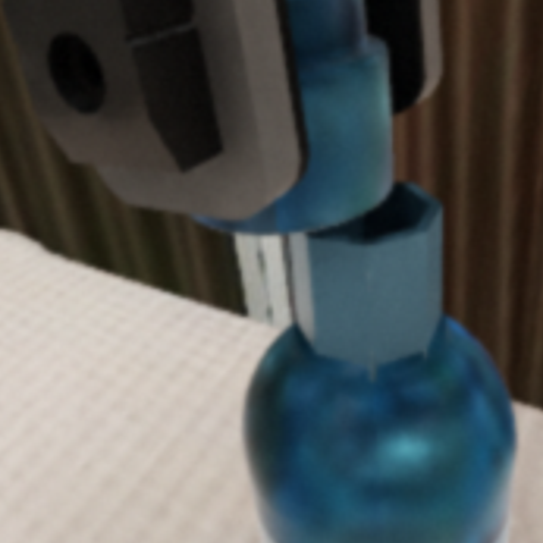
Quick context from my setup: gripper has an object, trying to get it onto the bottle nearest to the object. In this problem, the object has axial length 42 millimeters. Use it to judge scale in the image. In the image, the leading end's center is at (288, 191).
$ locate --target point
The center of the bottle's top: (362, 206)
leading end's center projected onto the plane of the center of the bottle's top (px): (291, 220)
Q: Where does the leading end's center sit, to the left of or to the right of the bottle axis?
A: left
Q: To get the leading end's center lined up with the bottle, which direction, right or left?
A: right
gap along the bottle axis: 0.4 cm
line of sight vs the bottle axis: 64°
